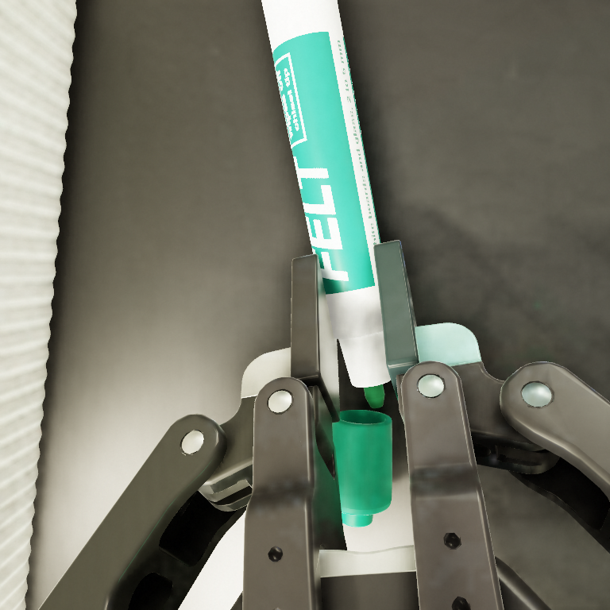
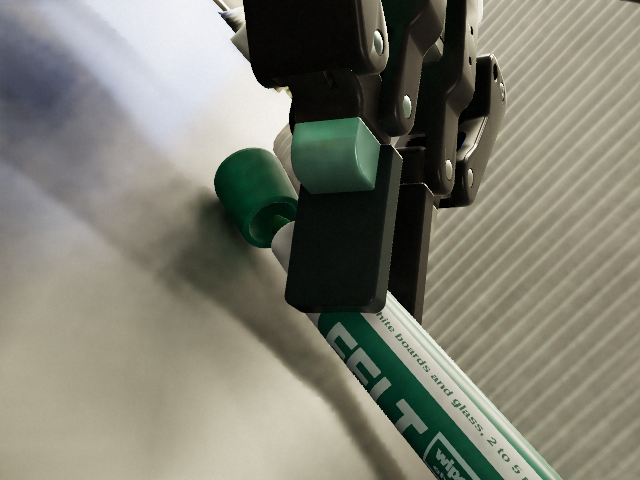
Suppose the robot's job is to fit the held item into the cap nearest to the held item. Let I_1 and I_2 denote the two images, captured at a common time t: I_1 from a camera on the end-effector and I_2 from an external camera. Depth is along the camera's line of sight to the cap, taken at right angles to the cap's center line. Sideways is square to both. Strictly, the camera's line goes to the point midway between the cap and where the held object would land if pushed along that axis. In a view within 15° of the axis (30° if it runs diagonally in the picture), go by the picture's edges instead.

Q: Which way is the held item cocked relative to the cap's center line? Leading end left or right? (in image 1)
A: right

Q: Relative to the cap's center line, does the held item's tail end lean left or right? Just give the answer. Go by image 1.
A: left

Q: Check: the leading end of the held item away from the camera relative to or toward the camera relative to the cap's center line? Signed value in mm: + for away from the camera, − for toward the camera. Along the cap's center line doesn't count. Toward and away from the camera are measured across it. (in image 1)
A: -1.5

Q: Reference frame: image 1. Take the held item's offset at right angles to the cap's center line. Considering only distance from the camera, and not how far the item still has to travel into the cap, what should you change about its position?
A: Move it farther from the camera

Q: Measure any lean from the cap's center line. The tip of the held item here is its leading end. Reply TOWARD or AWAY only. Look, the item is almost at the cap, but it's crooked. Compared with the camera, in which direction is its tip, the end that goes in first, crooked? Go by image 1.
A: AWAY

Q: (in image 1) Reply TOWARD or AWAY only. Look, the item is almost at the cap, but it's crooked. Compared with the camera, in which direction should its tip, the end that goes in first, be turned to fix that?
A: TOWARD
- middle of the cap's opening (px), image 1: (362, 417)
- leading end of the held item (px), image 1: (377, 406)
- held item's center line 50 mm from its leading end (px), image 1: (341, 221)
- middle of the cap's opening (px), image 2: (274, 223)
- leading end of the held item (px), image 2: (274, 219)
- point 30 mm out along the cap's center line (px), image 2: (321, 296)
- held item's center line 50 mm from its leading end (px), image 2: (396, 361)
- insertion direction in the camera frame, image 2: [-0.39, -0.56, 0.73]
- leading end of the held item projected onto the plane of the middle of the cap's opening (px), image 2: (269, 212)
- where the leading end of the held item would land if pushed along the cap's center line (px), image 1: (376, 419)
